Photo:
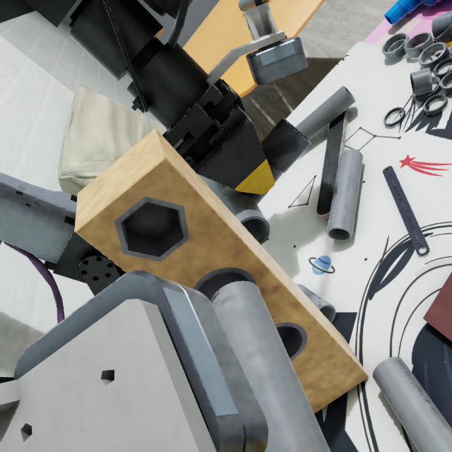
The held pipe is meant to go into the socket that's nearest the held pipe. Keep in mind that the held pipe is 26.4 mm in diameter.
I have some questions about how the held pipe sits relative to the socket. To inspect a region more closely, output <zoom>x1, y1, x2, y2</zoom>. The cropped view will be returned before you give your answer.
<zoom>110, 150, 380, 420</zoom>
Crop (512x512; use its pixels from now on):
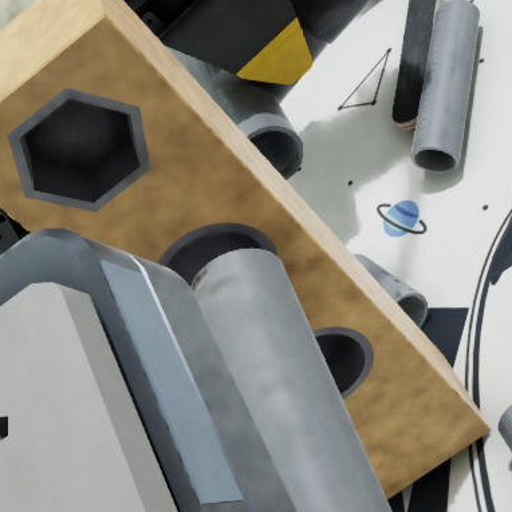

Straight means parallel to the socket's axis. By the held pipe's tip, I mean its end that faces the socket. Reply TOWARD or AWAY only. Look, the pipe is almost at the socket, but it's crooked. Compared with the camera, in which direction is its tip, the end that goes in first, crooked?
TOWARD

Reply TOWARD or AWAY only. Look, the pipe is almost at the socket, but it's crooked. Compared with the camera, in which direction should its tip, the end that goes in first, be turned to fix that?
AWAY
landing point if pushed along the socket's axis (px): (229, 263)
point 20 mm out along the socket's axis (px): (234, 325)
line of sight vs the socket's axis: 42°
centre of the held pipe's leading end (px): (237, 282)
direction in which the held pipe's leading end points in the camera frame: [-0.27, -0.62, 0.73]
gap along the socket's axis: 8 mm
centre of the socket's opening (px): (216, 275)
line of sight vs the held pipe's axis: 52°

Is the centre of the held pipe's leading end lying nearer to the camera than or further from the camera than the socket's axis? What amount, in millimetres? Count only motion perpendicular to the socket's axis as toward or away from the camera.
nearer, 3 mm

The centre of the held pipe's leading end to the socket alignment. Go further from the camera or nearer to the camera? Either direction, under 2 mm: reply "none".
further
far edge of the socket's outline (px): (230, 312)
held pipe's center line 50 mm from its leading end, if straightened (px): (295, 428)
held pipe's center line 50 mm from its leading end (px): (299, 447)
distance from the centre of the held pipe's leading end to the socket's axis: 5 mm
